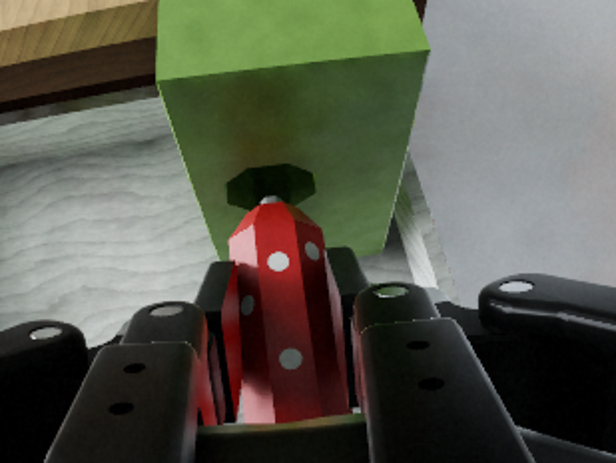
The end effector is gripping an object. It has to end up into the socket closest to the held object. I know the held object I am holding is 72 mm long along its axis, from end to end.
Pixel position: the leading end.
[271, 200]

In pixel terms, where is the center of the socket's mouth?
[270, 189]

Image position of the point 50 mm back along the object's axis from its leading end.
[296, 398]

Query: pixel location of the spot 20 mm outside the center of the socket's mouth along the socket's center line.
[280, 264]

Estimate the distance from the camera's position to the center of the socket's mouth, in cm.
14.7 cm

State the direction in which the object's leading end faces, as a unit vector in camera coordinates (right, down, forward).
[-0.13, -0.77, 0.62]

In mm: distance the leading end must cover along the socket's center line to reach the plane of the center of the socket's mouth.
1.3 mm

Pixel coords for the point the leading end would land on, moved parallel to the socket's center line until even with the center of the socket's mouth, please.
[270, 196]

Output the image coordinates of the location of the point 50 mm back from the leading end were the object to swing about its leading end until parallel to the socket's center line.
[297, 399]

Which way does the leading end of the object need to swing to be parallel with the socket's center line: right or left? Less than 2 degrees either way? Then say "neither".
neither

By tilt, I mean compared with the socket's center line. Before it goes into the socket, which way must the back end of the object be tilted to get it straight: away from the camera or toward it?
The back end must be tilted 3° away from the camera.

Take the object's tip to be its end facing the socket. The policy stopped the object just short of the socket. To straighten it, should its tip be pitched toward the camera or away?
Its tip should be pitched toward the camera.

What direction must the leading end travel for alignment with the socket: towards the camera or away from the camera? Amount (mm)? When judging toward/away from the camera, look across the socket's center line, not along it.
towards, 3.3 mm

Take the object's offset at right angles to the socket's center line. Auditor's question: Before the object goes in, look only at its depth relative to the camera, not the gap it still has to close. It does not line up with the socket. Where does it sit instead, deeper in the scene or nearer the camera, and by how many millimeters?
Deeper in the scene, 3.3 mm
